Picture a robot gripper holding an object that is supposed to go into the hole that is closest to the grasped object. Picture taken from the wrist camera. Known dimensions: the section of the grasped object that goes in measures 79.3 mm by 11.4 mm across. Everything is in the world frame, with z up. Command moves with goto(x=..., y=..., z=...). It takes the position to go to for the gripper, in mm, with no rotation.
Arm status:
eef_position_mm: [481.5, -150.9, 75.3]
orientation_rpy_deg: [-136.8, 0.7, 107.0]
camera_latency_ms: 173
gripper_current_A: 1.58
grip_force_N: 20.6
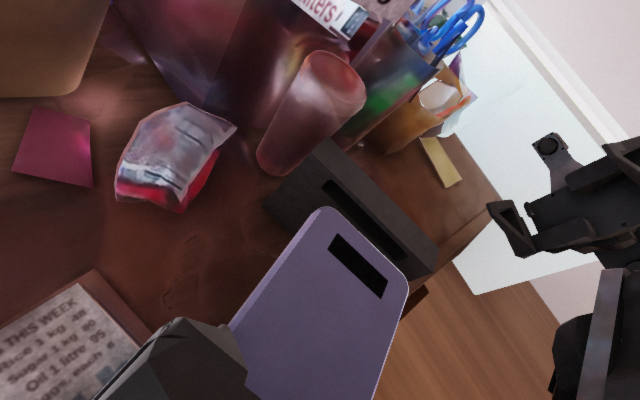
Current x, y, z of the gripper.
[481.5, -150.9, 75.3]
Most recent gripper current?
1.58 A
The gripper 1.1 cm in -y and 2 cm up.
goto(x=481.5, y=-161.9, z=95.3)
